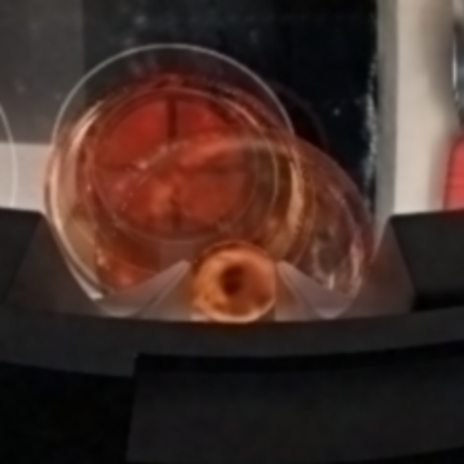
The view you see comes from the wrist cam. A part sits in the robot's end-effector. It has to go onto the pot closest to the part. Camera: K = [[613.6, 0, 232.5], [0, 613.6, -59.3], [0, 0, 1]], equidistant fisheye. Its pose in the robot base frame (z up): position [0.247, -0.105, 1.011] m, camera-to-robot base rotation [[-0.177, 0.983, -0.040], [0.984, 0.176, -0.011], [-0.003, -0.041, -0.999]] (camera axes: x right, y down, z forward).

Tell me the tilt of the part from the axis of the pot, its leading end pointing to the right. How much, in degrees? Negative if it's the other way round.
+2
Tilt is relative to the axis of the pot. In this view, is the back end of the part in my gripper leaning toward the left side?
Yes
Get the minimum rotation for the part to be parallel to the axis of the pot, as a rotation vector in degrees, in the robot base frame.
[-3, 11, 0]
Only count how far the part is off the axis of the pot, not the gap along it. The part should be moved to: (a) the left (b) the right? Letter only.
a
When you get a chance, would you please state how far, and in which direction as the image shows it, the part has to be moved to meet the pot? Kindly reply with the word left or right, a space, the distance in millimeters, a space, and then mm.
left 19.5 mm
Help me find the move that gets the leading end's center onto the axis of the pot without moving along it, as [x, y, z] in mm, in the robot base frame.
[-6.2, -19.9, 0.0]
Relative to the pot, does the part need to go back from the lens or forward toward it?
Forward toward the lens, 7.5 mm.
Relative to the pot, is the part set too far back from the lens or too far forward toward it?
Too far back from the lens, 7.5 mm.
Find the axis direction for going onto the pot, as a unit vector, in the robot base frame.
[0.00, 0.00, -1.00]
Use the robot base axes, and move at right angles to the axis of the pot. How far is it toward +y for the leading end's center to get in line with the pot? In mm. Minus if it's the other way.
-19.9
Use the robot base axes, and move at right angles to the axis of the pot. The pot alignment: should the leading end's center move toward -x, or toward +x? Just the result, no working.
-x
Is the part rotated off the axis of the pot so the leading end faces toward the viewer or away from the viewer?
Away
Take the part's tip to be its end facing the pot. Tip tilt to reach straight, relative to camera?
11° toward the camera.
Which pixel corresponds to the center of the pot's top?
[177, 206]
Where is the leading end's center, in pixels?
[234, 260]
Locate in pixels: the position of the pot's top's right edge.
[308, 219]
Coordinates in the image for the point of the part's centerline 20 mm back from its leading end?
[233, 280]
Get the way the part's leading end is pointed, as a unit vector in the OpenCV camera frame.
[0.02, 0.24, 0.97]
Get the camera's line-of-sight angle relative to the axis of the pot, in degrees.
23°
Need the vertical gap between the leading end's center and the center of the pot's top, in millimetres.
19.3 mm
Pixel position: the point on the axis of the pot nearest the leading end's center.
[171, 230]
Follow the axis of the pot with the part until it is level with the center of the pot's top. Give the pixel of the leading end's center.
[234, 233]
